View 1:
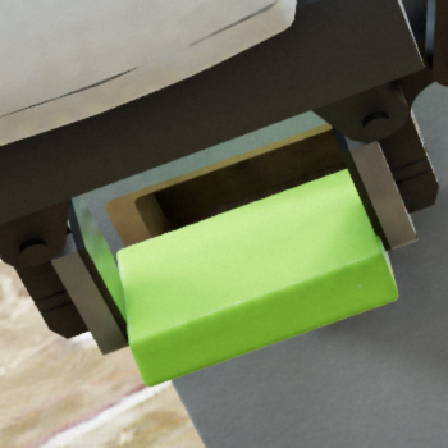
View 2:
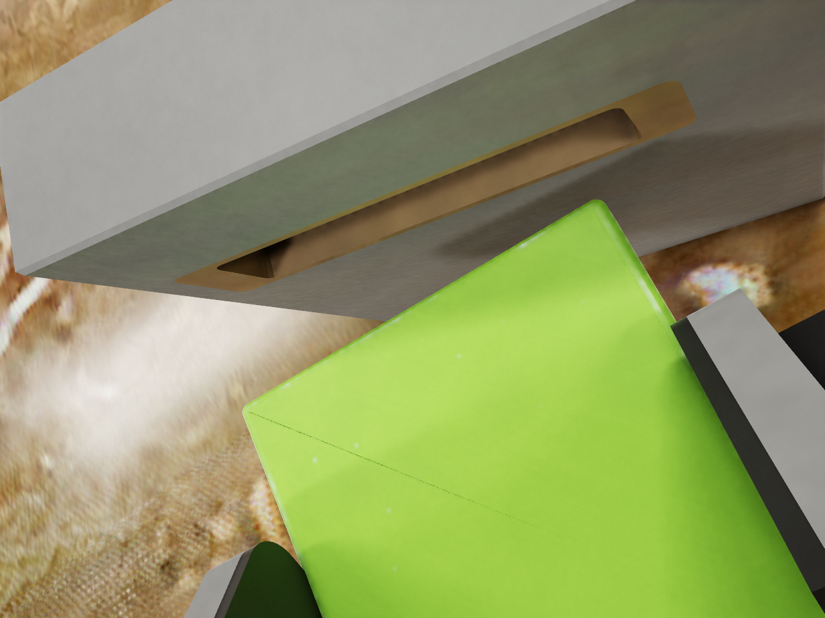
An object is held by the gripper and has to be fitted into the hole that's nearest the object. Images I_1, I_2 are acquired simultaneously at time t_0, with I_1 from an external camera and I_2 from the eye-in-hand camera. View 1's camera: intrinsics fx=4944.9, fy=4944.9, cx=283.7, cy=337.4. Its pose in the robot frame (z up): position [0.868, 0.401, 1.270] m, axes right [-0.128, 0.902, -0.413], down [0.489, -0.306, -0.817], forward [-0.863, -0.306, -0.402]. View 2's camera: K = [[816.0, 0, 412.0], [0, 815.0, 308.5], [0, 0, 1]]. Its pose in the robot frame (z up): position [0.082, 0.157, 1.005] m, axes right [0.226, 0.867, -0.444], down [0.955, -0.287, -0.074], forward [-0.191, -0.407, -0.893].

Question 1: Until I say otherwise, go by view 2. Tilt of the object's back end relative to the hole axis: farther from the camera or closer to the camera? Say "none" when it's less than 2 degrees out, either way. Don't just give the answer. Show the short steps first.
If it were straight, the object would be seen about 79° from end-on
It's seen about 72° from end-on
Its back end leans 79 - 72 = 7° closer to the camera, so its leading end points farther from the camera
Answer: closer
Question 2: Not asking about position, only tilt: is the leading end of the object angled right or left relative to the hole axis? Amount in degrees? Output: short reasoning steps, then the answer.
Leading end at (420, 314)
30 mm back along its center line: (537, 561)
If it were straight, that would be at (483, 576)
The difference has a component of 55.1 px right
At about 9.38 px/mm, that's 55.1 / 9.38 = 5.9 mm
Its back end leans asin(5.9 / 30) = 11° that way, so its leading end points left
Answer: 11 degrees left
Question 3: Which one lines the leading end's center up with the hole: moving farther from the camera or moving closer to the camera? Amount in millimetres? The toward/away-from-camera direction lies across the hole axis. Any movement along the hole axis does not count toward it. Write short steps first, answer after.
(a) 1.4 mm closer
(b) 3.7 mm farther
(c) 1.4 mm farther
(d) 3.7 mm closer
View 2: leading end at (420, 314), hole at (416, 206)
View 1: leading end at (245, 228), hole at (266, 183)
Let g be the gap along the axis, d the offset away from view 2's camera, and s the offset to the right in view 2
s ≈ -2.4 mm
In view 2 it looks 12.1 mm out along the axis: 0.95 g + 0.31 d = 12.1
In view 1 it looks 9.2 mm out along the axis: 0.48 g + 0.85 d - 0.23 s = 9.2
Solving: g = 11.5 mm, d = 3.7 mm
Answer: d
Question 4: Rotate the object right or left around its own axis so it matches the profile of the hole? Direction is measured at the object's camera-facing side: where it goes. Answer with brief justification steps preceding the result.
Across its leading end, its midline runs from (258, 409) to (606, 204)
Matched to the hole, that would run from (268, 409) to (602, 199)
So it's rolled about 5° right
Answer: left
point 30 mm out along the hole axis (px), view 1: (244, 259)
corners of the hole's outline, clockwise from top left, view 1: (132, 199), (375, 113), (401, 167), (159, 251)
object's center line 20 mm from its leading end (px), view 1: (252, 266)
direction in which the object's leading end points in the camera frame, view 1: [-0.07, -0.36, 0.93]
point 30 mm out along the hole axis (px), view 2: (480, 466)
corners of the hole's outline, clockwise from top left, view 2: (211, 268), (620, 105), (644, 138), (271, 279)
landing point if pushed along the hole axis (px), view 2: (398, 220)
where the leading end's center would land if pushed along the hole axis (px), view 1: (253, 200)
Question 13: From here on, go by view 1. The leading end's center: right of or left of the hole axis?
left
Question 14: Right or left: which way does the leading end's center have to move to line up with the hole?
right
